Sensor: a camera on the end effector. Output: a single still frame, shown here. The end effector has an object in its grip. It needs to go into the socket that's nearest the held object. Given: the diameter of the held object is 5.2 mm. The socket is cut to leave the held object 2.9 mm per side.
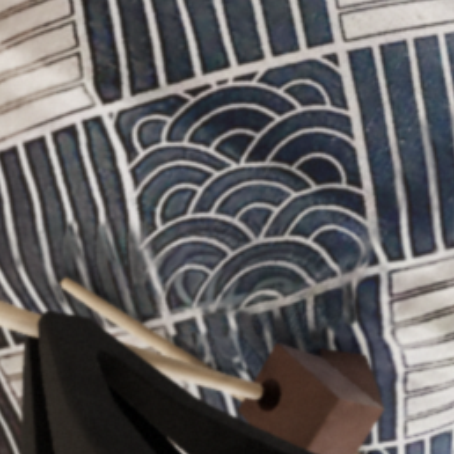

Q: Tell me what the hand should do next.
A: Swing the object's tail end 7° away from the camera, pivoting on its leading end. Move the object 2.9 mm towards the camera. Then guide it straight in.
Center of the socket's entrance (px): (268, 395)
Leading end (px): (257, 391)
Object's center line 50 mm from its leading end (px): (134, 356)
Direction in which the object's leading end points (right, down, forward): [0.58, 0.31, 0.75]
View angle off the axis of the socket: 47°
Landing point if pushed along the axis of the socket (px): (263, 393)
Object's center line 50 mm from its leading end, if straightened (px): (121, 357)
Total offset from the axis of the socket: 2.9 mm
